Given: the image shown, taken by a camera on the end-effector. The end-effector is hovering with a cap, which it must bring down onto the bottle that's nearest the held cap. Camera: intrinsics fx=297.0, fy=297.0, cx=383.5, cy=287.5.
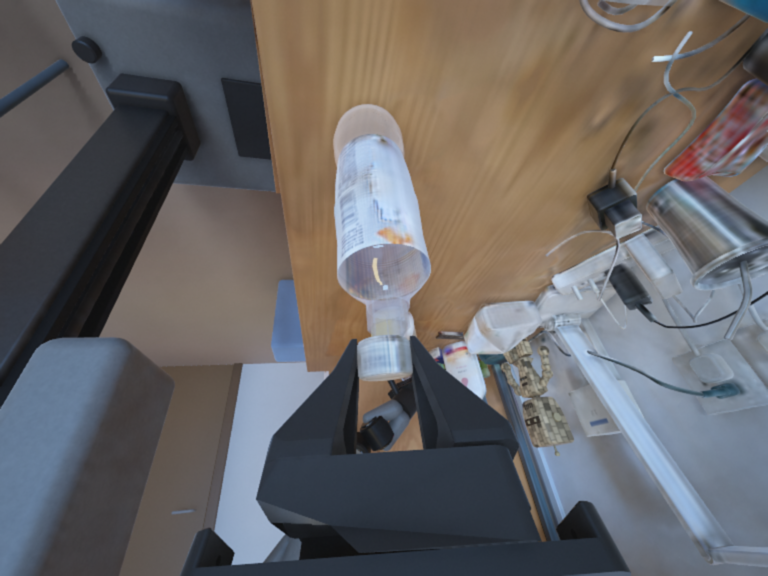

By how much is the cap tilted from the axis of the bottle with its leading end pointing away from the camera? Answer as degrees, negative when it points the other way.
-10
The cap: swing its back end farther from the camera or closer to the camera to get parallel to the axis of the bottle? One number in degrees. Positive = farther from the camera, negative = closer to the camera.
-10
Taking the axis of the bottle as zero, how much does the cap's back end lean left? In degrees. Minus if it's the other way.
1
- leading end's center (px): [382, 341]
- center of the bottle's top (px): [389, 329]
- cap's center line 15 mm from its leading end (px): [385, 369]
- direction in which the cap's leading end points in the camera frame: [-0.09, -0.91, 0.41]
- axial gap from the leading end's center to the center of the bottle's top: 6.6 mm
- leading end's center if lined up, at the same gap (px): [390, 339]
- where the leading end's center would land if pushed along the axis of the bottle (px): [381, 330]
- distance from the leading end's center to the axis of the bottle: 4.3 mm
